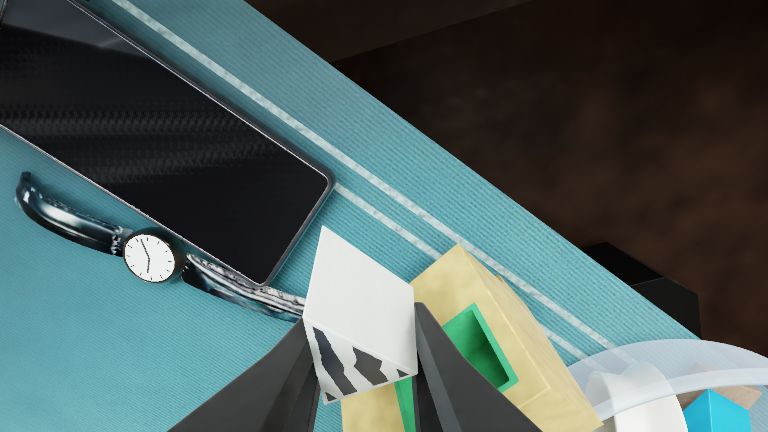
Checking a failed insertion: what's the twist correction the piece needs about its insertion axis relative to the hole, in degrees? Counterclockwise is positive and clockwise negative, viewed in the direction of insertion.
16°
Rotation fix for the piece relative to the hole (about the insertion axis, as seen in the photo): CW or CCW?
CCW
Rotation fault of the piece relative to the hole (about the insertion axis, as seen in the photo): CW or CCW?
CW
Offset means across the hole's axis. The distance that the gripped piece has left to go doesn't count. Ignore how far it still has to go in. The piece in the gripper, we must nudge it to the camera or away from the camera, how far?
To the camera, 8.2 mm.
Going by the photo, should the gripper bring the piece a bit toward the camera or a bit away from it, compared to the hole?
A bit toward the camera, 8.2 mm.
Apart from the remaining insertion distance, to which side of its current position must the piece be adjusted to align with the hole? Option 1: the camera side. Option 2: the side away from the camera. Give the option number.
1
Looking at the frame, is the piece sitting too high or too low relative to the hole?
Too low
